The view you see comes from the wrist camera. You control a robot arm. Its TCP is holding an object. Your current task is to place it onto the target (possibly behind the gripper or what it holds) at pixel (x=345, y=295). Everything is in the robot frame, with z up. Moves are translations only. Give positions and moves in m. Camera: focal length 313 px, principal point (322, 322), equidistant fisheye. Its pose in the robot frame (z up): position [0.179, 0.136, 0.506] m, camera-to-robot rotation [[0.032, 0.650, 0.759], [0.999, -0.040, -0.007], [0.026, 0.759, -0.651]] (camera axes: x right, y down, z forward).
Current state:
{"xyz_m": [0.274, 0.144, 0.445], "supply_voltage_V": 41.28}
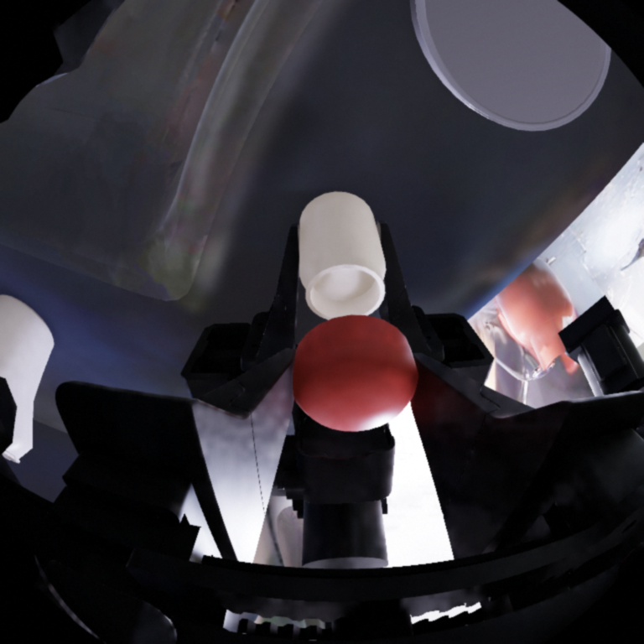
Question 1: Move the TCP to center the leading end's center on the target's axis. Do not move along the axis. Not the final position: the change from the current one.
[0.000, 0.000, 0.000]
